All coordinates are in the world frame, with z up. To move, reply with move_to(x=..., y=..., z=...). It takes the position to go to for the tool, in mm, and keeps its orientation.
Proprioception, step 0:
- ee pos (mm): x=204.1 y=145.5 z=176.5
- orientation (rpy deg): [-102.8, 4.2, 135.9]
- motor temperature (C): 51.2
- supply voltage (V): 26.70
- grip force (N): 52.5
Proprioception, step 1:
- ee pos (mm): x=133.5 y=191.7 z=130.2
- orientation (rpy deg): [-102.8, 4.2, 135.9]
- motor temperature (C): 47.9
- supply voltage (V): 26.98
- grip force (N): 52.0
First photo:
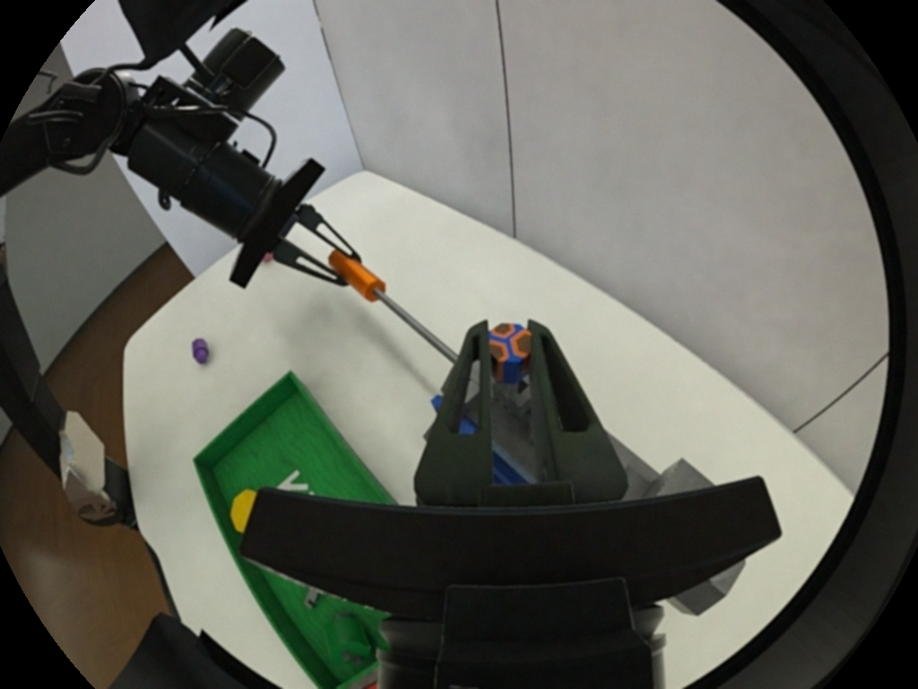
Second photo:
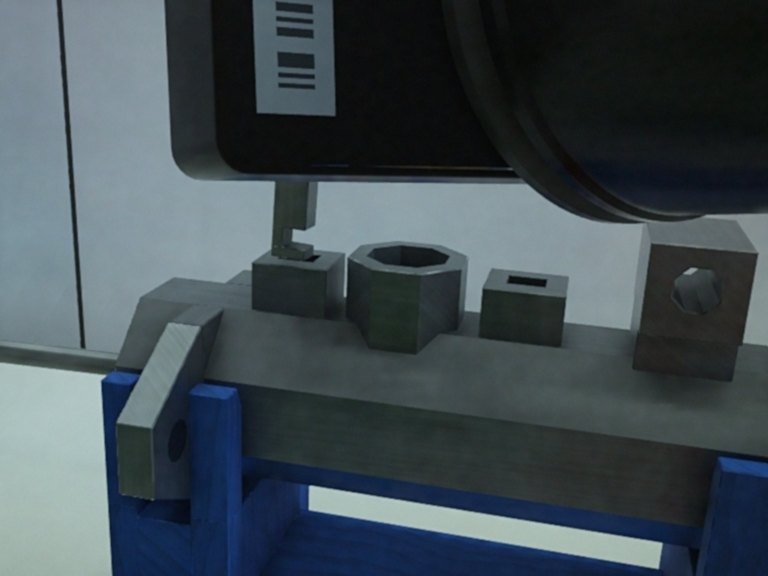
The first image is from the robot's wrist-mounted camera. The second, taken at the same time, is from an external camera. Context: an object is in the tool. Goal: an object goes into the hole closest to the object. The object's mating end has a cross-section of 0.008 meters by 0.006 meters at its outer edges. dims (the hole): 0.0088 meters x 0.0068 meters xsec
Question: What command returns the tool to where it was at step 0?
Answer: move_to(x=204.1, y=145.5, z=176.5)
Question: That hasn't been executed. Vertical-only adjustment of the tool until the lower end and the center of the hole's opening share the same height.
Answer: move_to(x=133.5, y=191.7, z=127.5)
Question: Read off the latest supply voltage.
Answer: 26.98 V
